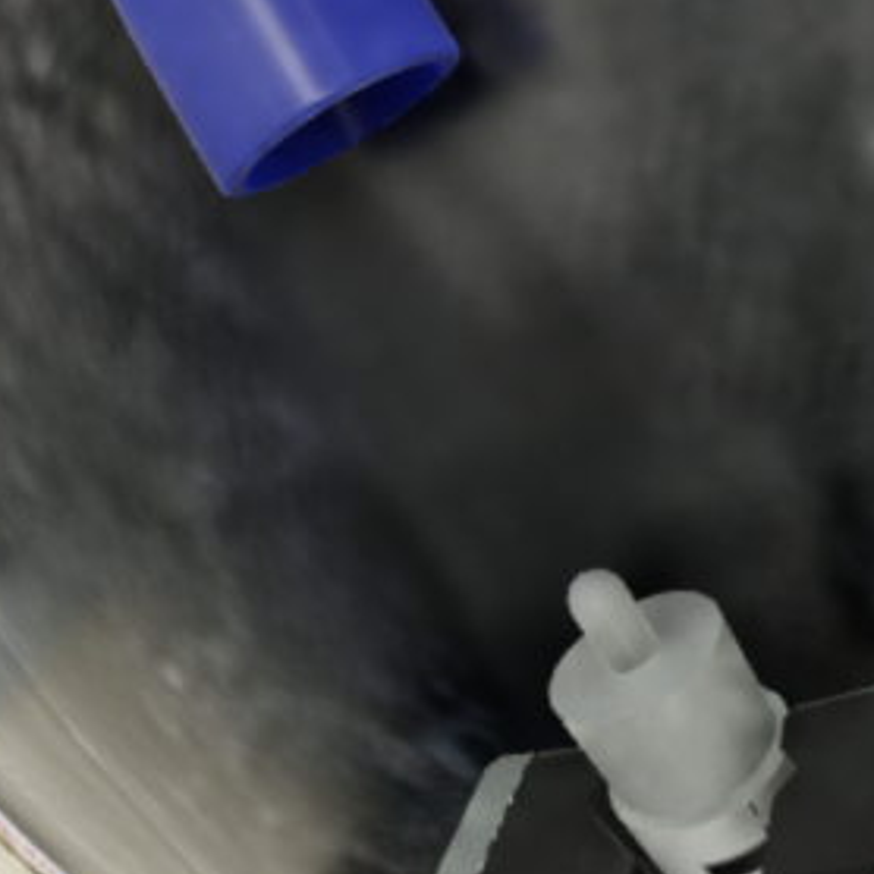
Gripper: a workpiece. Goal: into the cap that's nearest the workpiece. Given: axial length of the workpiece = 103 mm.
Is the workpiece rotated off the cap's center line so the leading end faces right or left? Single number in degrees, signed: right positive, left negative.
0

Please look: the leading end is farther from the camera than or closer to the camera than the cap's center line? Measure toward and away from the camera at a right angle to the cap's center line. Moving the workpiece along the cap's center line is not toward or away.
closer

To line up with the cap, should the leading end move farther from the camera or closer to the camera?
farther
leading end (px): (583, 575)
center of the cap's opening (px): (343, 126)
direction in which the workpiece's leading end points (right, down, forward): [-0.50, -0.82, -0.29]
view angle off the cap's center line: 79°
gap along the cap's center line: 33.6 mm
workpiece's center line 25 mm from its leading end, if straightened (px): (726, 798)
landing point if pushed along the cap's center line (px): (309, 131)
